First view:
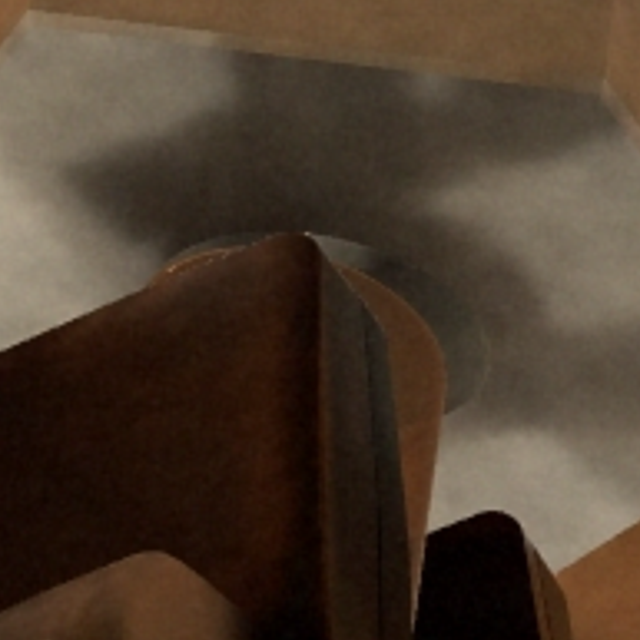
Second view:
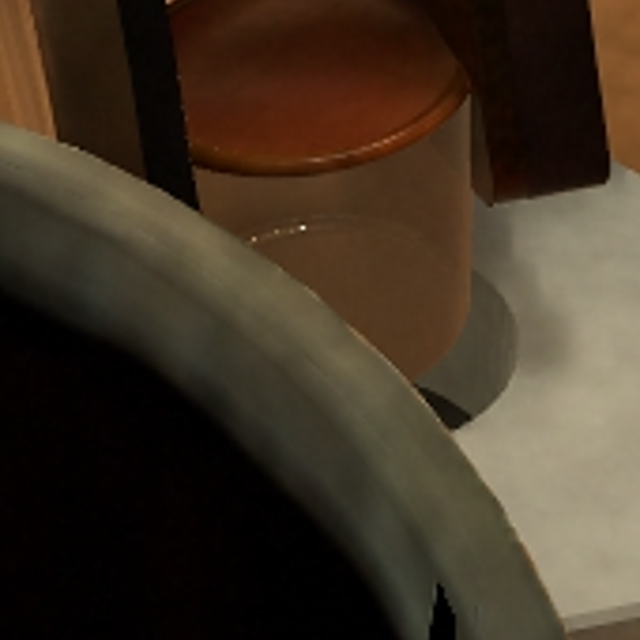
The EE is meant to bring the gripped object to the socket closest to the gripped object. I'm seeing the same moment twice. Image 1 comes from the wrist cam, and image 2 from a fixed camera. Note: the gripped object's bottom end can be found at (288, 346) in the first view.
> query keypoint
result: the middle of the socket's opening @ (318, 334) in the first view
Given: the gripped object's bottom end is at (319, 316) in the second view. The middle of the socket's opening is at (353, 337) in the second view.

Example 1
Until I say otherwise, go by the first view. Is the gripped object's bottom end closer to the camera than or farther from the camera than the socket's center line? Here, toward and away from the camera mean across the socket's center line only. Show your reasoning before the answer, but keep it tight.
The first view: leading end at (288, 346), socket at (318, 334)
The second view: leading end at (319, 316), socket at (353, 337)
Let g be the gap along the axis, d the offset away from the first view's camera, and s the offset to the right in the first view
s ≈ -1.5 mm
In the first view it looks 1.0 mm out along the axis: 0.85 g + 0.53 d = 1.0
In the second view it looks -2.1 mm across the axis (right is positive): 0.96 d + 0.29 s = -2.1
Solving: g = 2.3 mm, d = -1.7 mm
=> Closer
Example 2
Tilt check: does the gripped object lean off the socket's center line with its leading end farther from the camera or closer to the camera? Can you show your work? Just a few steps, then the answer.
Leading end at (288, 346)
10 mm back along its center line: (254, 493)
If it were straight, that would be at (256, 504)
The difference has a component of 9.5 px closer to the camera
At about 9.18 px/mm, that's 9.5 / 9.18 = 1.0 mm
Its rear end leans asin(1.0 / 10) = 6° that way, so its leading end points farther from the camera
=> Farther
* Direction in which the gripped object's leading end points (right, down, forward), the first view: [0.18, -0.63, 0.75]
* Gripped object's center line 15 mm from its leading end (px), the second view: (299, 110)
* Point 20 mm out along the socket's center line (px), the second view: (366, 65)
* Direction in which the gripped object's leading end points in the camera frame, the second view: [0.11, 0.83, 0.55]
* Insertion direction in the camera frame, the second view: [0.01, 0.82, 0.57]
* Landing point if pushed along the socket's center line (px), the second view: (317, 345)
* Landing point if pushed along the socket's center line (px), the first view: (295, 312)
